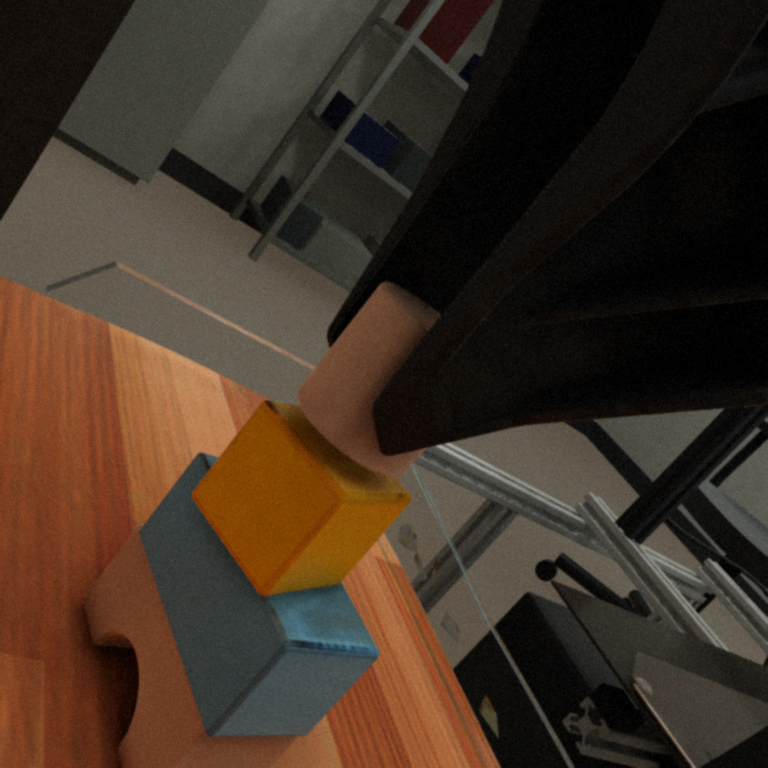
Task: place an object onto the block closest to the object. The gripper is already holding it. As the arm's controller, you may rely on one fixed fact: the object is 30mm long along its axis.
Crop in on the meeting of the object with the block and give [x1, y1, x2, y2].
[250, 330, 500, 580]
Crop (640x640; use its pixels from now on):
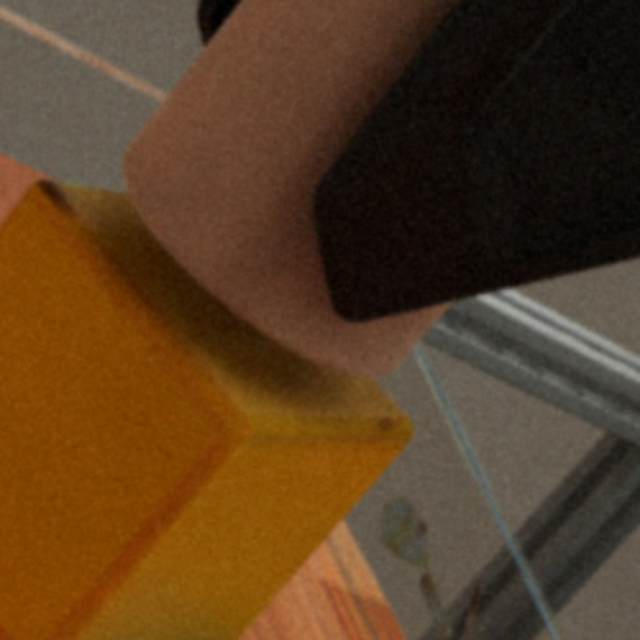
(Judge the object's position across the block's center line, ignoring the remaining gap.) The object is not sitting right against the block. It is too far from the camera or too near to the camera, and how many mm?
Too near to the camera, by 1.6 mm.
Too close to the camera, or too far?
Too close.
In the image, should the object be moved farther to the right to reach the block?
Yes
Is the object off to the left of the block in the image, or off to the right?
It's off to the left.
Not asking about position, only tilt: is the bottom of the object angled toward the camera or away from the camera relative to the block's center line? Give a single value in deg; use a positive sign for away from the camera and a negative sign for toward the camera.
0
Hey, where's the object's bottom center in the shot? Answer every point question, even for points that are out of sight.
[257, 262]
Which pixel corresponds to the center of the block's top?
[236, 303]
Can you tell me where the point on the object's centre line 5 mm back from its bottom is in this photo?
[293, 217]
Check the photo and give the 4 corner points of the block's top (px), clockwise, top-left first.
[32, 169], [227, 203], [426, 429], [246, 428]
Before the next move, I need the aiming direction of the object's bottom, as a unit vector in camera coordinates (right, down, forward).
[-0.61, 0.75, 0.25]
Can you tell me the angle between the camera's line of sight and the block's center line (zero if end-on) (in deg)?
70°
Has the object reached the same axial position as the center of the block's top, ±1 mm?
no
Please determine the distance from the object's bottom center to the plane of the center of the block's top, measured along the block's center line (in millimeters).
4.7 mm
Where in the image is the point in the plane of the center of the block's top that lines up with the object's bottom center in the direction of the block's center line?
[224, 302]
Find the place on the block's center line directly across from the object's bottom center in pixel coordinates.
[269, 263]
